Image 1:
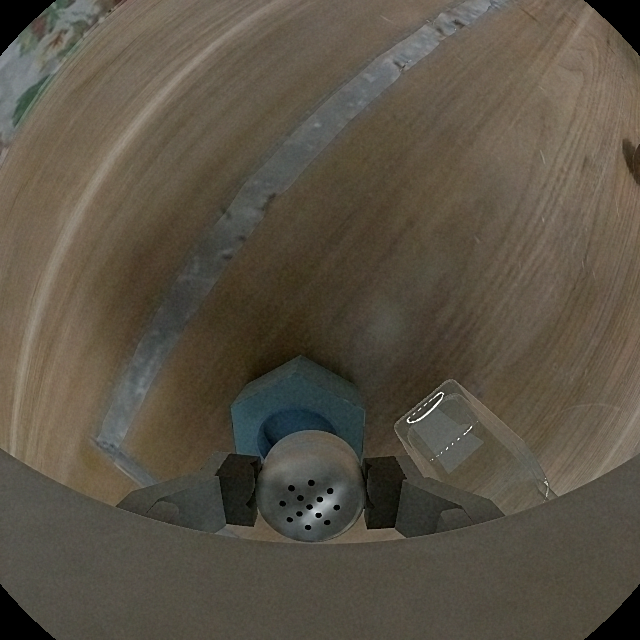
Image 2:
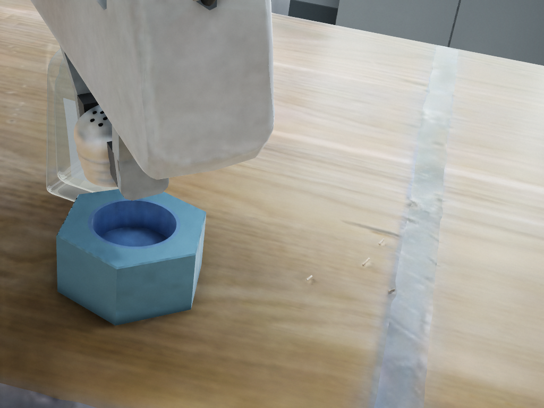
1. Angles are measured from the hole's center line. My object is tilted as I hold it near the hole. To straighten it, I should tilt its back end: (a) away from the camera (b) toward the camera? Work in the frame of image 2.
a
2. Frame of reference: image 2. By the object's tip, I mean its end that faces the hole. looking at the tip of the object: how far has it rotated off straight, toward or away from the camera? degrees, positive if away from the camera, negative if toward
+5°
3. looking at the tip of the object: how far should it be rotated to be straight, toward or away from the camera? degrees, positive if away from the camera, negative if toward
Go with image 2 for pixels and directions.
-5°
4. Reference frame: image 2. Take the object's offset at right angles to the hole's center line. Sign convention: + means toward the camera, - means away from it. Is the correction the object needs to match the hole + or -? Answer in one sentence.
The correction is +.
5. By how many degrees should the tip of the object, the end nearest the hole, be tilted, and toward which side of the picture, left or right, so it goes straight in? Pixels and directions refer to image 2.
15° to the left
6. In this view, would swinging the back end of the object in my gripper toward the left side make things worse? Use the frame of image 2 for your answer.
Yes
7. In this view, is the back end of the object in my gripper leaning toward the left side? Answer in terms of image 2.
Yes
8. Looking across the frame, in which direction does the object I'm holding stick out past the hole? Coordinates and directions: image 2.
To the left.
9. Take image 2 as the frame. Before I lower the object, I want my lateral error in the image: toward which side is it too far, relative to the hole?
The left.
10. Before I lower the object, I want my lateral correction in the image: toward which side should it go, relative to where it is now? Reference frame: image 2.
The right.
